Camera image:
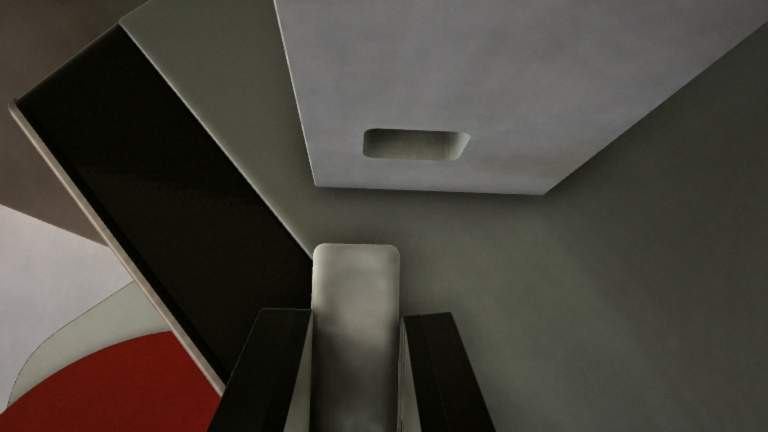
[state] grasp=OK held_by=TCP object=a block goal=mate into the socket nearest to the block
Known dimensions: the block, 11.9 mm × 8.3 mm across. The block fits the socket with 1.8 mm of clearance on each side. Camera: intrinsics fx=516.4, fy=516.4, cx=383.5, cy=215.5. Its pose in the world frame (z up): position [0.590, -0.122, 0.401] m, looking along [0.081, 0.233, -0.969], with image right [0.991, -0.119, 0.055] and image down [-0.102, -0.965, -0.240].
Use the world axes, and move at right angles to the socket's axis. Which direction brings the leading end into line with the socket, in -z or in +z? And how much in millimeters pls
0 mm

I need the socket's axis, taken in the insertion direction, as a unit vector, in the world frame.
[0.14, 0.99, 0.00]

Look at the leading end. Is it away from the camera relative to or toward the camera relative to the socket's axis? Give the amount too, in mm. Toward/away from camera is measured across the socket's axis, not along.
0 mm

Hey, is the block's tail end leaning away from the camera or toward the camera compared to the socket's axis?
Away

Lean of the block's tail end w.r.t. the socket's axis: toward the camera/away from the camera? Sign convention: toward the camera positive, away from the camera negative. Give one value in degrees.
-5

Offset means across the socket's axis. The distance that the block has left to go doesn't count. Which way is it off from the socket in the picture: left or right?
Left

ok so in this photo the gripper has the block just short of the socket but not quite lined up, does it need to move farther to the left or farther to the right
farther to the right

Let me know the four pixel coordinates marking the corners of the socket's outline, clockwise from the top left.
[364, 127], [473, 132], [456, 161], [362, 157]

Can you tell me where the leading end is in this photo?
[357, 246]

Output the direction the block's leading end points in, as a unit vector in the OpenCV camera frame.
[0.02, -0.99, 0.16]

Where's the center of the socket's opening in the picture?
[414, 145]

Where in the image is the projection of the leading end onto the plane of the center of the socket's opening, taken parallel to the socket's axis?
[360, 143]

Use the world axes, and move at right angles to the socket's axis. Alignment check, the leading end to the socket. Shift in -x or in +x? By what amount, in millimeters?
+x, 8 mm

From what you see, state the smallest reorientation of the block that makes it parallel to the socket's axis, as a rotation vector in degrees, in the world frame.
[-5, 1, 0]

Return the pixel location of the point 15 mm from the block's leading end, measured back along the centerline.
[354, 353]

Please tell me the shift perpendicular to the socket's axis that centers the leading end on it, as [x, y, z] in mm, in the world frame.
[8.1, -1.1, 0.0]
